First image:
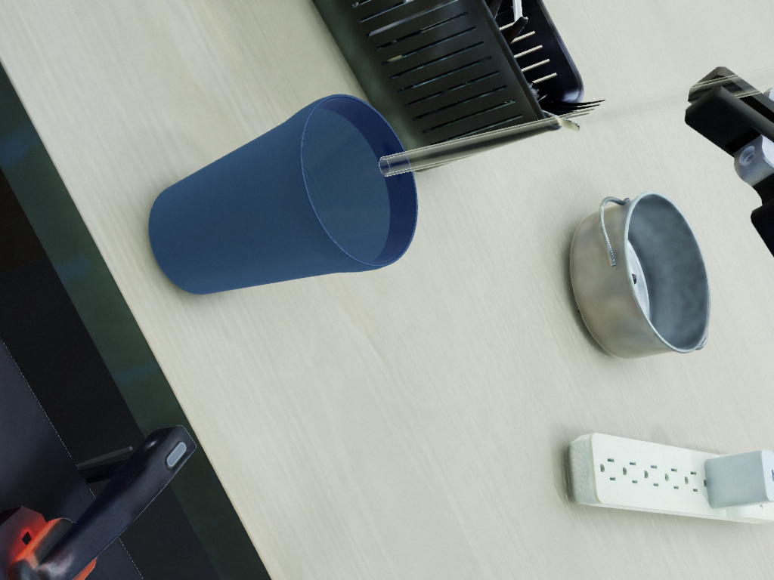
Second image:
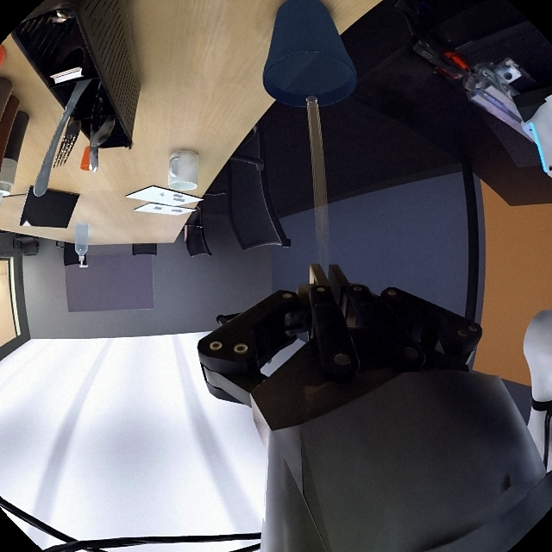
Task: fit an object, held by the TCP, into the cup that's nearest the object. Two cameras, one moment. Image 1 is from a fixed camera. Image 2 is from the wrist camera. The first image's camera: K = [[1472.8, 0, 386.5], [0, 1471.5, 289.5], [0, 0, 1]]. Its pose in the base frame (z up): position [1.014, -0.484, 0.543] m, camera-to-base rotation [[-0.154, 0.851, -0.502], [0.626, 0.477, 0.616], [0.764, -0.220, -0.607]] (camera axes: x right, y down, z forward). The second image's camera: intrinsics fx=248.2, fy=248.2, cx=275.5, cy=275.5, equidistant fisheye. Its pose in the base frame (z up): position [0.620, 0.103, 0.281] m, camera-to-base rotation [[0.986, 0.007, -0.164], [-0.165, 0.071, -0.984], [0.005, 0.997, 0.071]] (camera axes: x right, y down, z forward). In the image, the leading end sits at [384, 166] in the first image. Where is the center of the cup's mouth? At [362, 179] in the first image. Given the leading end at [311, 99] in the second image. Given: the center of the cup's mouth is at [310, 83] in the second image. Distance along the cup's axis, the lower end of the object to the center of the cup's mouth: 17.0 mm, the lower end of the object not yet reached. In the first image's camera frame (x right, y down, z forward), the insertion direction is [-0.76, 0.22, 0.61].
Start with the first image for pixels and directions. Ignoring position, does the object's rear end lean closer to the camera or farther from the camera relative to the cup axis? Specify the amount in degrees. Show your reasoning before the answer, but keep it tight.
Leading end at [384, 166]
50 mm back along its center line: [476, 145]
If it were straight, that would be at [470, 136]
The difference has a component of 3.7 px farther from the camera
At about 1.2 px/mm, that's 3.7 / 1.2 = 3.1 mm
Its rear end leans asin(3.1 / 50) = 4° that way, so its leading end points closer to the camera
=> farther, 4 degrees
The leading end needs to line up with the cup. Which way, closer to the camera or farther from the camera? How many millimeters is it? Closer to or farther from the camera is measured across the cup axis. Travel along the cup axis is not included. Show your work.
The first image: leading end at [384, 166], cup at [362, 179]
The second image: leading end at [311, 99], cup at [310, 83]
Let g be the gap along the axis, d the offset away from the first image's camera, and s the offset downward in the first image
s ≈ -2.3 mm
In the first image it looks 11.9 mm out along the axis: 0.8 g + 0.6 d = 11.9
In the second image it looks 15.3 mm out along the axis: 0.76 g - 0.46 d - 0.45 s = 15.3
Solving: g = 17.0 mm, d = -2.9 mm
=> farther, 2.9 mm
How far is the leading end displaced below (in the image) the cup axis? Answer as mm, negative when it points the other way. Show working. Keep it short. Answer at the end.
Leading end at [384, 166], cup at [362, 179]
Gap along the axis ≈ 17.0 mm
Pushed straight in, it lands at [356, 176]
Its miss has a component of 4.8 px up in the image
Scale that way ≈ 2.11 px/mm
Offset = 4.8 / 2.11 = 2.3 mm
=> -2.3
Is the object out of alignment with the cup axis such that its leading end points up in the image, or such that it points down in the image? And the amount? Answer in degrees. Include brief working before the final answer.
Leading end at [384, 166]
50 mm back along its center line: [476, 145]
If it were straight, that would be at [470, 136]
The difference has a component of 10.9 px down in the image
At about 2.24 px/mm, that's 10.9 / 2.24 = 4.9 mm
Its rear end leans asin(4.9 / 50) = 6° that way, so its leading end points up in the image
=> up, 6 degrees
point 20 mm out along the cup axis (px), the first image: [394, 168]
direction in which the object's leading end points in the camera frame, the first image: [-0.83, 0.14, 0.55]
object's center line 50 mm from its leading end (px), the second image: [316, 142]
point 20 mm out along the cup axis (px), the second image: [311, 99]
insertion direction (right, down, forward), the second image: [-0.01, -1.00, -0.07]
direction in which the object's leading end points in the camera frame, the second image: [-0.01, -1.00, 0.04]
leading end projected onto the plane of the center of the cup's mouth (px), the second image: [310, 85]
